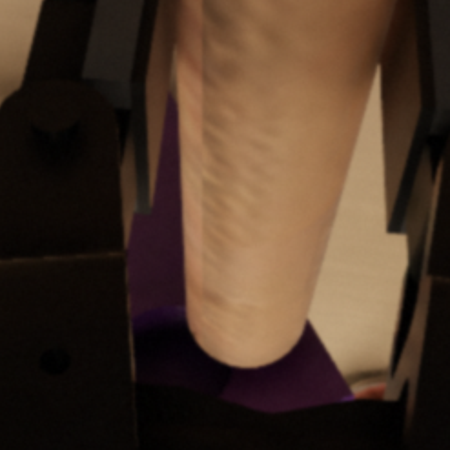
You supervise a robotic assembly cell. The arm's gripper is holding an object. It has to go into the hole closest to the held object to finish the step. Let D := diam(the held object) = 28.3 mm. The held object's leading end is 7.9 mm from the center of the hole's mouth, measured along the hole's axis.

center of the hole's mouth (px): [171, 359]
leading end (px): [246, 311]
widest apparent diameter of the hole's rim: 126 px
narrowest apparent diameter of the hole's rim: 110 px
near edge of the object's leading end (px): [250, 369]
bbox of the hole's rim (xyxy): [108, 306, 233, 416]
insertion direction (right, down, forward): [-0.04, 0.49, 0.87]
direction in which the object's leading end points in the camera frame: [-0.07, 0.33, 0.94]
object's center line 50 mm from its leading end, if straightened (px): [247, 184]
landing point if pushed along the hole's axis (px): [246, 328]
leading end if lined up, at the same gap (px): [169, 344]

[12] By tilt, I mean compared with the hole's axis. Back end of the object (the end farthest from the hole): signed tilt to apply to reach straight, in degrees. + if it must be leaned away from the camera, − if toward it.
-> 10.0°

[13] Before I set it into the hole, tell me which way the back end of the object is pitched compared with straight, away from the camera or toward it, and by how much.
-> Toward the camera by 10.0°

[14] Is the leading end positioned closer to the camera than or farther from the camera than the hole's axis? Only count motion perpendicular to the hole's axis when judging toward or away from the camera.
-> farther

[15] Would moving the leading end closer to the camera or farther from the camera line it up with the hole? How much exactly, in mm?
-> closer, 7 mm

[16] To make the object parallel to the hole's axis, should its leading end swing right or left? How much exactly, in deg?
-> right, 1.4°

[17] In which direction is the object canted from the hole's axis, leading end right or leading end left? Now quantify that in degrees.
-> left, 1.4°
